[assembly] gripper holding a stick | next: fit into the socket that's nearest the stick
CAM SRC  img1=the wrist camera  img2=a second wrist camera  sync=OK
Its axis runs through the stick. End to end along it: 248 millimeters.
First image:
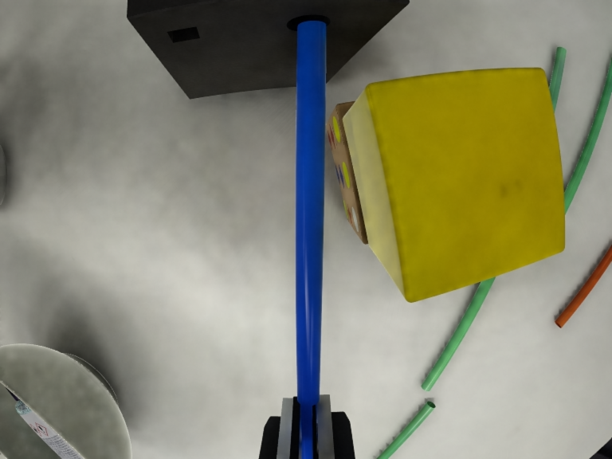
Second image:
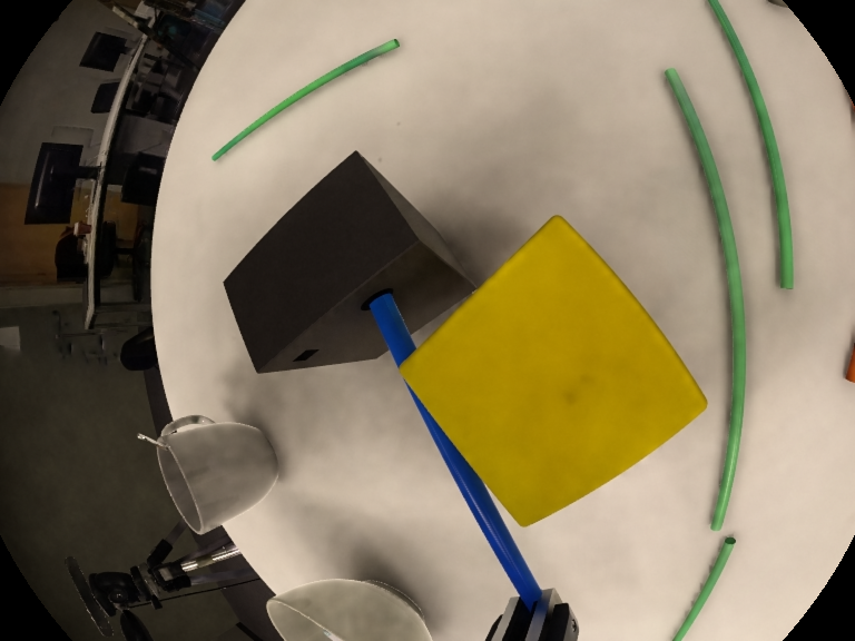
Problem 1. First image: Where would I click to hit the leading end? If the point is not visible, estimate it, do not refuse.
(311, 24)

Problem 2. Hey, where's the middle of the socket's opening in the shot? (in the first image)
(308, 23)

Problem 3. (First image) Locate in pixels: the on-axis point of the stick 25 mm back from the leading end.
(312, 107)

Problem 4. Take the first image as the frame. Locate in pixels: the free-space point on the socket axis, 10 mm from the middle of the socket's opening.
(312, 54)

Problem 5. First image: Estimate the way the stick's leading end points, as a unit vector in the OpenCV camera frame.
[0.00, -0.97, -0.23]

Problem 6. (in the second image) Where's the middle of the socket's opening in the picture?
(377, 299)

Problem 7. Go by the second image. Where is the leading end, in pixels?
(379, 299)

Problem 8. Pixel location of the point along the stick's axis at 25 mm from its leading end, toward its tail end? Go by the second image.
(414, 369)

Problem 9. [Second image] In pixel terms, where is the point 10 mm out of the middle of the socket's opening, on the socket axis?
(392, 325)

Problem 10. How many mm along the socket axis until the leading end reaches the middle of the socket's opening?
0.6 mm

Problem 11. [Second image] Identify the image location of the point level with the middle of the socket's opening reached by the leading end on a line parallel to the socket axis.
(379, 298)

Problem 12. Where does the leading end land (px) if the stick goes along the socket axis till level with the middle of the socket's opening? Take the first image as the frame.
(311, 23)

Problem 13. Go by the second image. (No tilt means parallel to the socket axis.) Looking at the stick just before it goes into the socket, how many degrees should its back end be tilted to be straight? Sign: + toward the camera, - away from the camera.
+4°

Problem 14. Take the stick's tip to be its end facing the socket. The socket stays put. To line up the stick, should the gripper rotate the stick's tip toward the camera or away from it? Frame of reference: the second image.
Rotate the tip 4° away from the camera.

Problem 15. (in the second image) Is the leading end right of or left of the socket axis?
Right

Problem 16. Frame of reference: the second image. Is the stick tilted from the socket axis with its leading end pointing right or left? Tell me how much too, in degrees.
5° right

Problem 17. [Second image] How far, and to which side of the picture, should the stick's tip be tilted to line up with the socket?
5° to the left

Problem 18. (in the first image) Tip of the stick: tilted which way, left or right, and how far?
6° to the right

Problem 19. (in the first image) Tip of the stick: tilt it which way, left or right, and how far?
6° to the left
